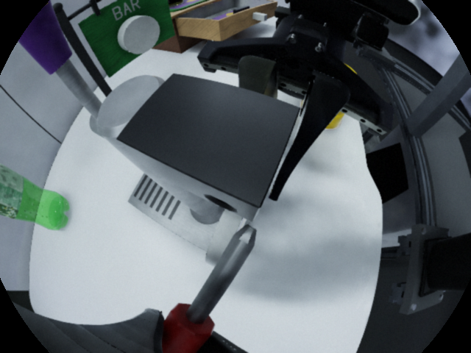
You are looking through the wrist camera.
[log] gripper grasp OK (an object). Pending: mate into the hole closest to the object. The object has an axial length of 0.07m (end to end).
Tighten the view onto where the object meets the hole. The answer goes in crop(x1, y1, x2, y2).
crop(170, 160, 360, 350)
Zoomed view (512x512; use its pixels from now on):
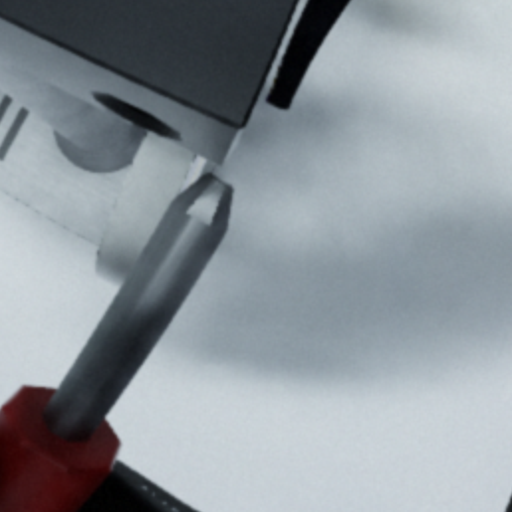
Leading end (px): (220, 179)
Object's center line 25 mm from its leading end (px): (101, 372)
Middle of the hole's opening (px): (138, 113)
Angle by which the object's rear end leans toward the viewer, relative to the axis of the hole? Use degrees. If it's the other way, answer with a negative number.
-12
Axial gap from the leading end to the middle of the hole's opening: 2 mm
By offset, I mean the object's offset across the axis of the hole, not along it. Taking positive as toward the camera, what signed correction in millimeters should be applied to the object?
+4 mm
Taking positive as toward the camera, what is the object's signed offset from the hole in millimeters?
-4 mm
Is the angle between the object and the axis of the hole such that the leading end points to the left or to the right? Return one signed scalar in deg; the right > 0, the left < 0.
3
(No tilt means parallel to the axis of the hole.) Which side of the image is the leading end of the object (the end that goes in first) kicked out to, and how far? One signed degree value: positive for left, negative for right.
-3°
